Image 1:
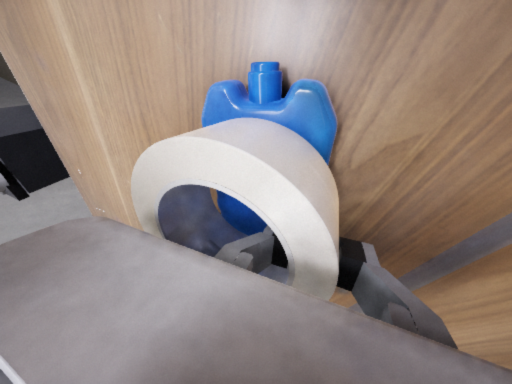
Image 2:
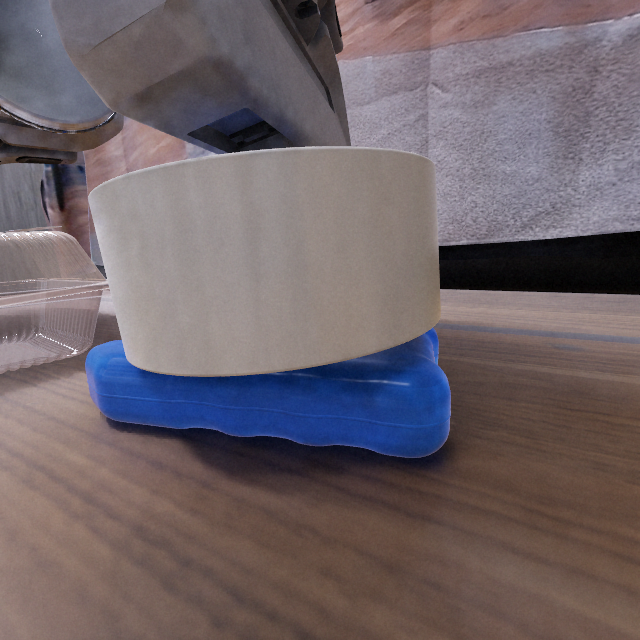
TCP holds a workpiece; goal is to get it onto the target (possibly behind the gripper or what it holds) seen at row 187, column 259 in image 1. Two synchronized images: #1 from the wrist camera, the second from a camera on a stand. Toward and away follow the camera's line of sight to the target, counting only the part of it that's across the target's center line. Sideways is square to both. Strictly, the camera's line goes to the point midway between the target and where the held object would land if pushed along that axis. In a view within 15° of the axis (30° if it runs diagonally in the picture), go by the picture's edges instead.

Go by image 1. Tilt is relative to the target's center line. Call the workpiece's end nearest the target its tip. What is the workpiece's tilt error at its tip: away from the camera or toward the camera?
The tip is off by 3° away from the camera.
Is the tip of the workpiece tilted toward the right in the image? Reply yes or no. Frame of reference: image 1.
yes
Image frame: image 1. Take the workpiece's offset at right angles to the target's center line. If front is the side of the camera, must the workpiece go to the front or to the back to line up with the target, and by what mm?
To the front, 9.4 mm.
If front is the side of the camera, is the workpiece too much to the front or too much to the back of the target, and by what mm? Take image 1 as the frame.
Too much to the back, 9.4 mm.
